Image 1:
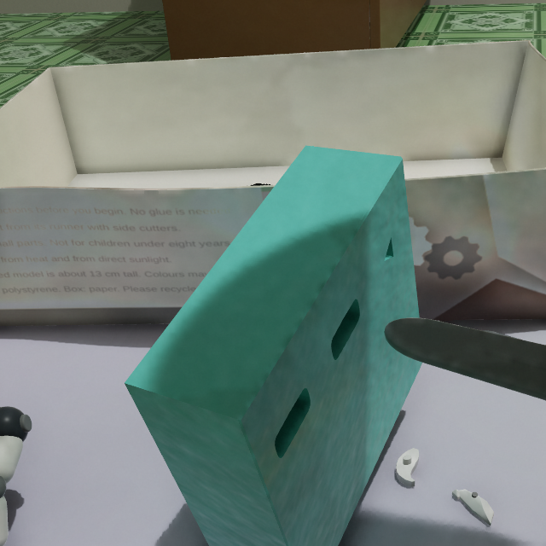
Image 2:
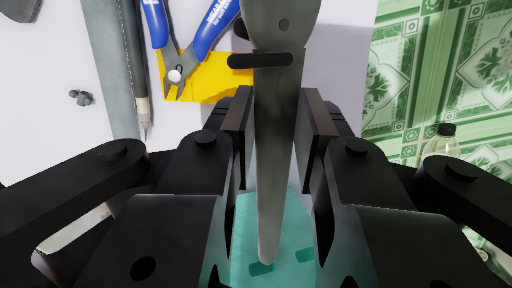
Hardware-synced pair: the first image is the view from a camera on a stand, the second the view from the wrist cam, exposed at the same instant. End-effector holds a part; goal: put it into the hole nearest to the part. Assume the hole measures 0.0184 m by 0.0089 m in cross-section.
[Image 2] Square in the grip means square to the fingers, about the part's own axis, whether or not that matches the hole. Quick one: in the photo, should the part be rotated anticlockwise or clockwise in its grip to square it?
It should be rotated clockwise in its grip.
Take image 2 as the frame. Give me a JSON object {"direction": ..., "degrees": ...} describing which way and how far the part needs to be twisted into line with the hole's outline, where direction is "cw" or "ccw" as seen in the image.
{"direction": "cw", "degrees": 3}
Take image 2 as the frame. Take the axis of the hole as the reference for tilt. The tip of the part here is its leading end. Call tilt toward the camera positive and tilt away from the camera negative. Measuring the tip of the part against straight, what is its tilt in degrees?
+2°
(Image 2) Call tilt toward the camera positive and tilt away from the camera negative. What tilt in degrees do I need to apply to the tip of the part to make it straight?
-2°
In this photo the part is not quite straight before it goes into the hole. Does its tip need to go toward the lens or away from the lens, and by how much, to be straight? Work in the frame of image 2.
Away from the lens, 2°
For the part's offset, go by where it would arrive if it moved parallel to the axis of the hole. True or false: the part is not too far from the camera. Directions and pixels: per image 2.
True
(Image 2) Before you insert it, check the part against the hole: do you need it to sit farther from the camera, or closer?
Farther
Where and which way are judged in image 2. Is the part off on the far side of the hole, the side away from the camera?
No
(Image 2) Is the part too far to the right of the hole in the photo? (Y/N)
Y
